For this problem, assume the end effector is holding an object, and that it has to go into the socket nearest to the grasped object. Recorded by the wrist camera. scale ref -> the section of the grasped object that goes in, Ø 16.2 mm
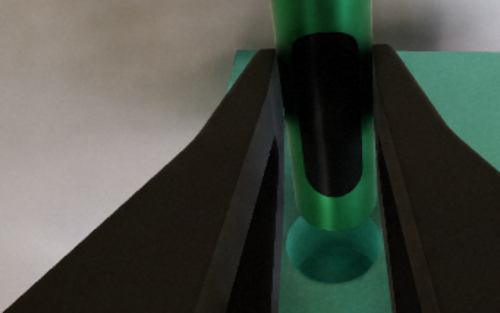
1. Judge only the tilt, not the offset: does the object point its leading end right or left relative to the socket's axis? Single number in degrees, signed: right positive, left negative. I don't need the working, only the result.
0.3

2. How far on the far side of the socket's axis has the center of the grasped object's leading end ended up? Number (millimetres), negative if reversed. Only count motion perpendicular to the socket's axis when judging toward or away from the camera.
3.6

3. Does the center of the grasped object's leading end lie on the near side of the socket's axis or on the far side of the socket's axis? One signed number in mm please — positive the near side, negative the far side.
-3.6

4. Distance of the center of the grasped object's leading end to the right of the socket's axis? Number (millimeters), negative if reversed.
1.1

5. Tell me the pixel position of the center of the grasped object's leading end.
(336, 200)

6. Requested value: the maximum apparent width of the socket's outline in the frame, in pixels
95 px

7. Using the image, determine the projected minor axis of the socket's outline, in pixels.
80 px

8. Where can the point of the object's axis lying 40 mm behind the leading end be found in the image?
(324, 49)

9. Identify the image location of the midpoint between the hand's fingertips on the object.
(326, 75)

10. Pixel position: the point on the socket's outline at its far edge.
(330, 203)

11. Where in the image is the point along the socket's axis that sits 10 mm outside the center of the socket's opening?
(331, 212)

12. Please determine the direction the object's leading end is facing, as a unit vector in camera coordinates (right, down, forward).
[0.05, 0.73, 0.68]

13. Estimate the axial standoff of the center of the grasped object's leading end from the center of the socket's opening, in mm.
8.9 mm

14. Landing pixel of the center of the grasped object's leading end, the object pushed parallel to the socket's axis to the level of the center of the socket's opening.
(337, 226)

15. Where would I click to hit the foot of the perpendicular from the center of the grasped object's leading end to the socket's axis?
(331, 215)
